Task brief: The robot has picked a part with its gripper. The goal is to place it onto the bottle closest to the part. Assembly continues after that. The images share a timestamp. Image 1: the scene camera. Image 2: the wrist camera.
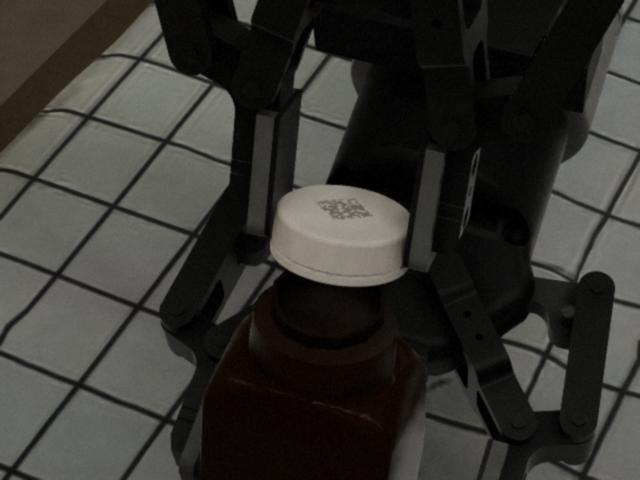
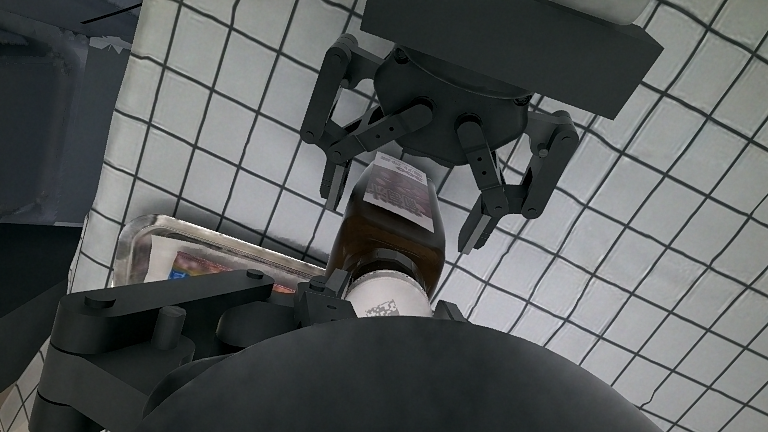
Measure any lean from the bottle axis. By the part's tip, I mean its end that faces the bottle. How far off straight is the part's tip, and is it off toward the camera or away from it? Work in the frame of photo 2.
17°, away from the camera

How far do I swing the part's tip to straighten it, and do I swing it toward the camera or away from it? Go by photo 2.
17°, toward the camera

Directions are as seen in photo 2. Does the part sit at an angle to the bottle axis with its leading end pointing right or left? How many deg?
Left, 3°

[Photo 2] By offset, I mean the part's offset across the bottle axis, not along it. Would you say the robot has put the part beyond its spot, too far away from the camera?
Yes
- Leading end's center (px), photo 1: (339, 254)
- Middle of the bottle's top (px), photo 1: (328, 296)
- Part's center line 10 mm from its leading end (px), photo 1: (344, 221)
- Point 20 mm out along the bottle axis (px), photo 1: (332, 244)
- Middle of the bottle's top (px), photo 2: (383, 289)
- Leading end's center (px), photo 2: (385, 315)
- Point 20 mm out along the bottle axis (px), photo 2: (379, 313)
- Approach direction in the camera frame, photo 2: [0.07, -0.33, 0.94]
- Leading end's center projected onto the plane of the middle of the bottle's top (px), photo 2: (387, 293)
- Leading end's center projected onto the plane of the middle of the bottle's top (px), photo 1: (336, 301)

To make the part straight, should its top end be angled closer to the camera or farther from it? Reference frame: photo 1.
It should be angled closer to the camera.
